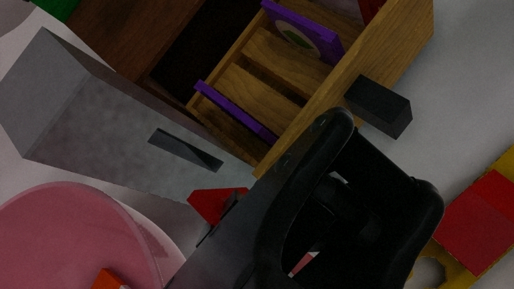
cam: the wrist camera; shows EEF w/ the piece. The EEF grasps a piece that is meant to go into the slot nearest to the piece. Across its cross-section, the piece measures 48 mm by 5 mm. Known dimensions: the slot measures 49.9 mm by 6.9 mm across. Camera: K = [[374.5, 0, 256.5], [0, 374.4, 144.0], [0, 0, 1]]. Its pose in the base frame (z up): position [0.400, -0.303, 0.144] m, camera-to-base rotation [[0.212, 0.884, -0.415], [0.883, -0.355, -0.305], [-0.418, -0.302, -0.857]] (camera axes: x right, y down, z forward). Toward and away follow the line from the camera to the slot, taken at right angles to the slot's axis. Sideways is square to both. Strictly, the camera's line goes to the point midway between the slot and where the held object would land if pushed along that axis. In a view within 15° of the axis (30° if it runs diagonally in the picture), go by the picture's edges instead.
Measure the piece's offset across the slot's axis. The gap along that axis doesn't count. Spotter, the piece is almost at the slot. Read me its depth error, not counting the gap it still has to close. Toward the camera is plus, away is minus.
-2.7 mm

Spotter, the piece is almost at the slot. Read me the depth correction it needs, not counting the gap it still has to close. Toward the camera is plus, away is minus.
+2.7 mm

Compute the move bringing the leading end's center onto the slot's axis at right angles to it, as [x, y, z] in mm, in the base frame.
[-2.1, 3.1, 2.1]

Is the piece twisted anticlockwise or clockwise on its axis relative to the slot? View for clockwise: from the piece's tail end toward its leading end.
Anticlockwise

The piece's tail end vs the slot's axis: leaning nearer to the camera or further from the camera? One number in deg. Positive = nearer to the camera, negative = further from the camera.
-13

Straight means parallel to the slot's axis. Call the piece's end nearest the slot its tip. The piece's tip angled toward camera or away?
toward

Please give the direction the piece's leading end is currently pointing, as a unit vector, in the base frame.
[-0.83, -0.51, 0.21]
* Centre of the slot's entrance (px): (190, 153)
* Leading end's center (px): (220, 192)
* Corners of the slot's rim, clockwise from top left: (157, 127), (224, 162), (215, 173), (146, 142)
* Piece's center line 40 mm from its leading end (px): (294, 264)
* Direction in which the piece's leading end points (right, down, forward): [-0.71, -0.62, 0.32]
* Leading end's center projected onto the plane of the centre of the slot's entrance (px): (188, 161)
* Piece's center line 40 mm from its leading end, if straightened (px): (291, 261)
